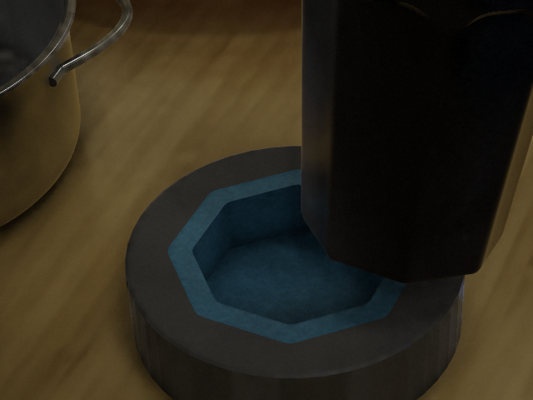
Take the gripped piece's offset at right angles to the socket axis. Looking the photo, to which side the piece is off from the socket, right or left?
Right

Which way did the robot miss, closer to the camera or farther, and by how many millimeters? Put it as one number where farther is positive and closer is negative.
-12 mm

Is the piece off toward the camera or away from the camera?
toward the camera

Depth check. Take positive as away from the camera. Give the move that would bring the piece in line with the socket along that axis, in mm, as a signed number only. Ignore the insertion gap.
+12

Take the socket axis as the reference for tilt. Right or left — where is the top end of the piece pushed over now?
It is pushed over to the right.

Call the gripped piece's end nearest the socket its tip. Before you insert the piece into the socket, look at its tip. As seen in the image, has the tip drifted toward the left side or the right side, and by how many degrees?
The left side, 6 degrees

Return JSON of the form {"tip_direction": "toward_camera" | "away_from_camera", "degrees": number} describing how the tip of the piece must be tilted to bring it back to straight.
{"tip_direction": "away_from_camera", "degrees": 8}

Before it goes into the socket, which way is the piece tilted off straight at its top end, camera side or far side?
Far side

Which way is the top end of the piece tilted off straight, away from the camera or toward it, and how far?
Away from the camera, 8 degrees
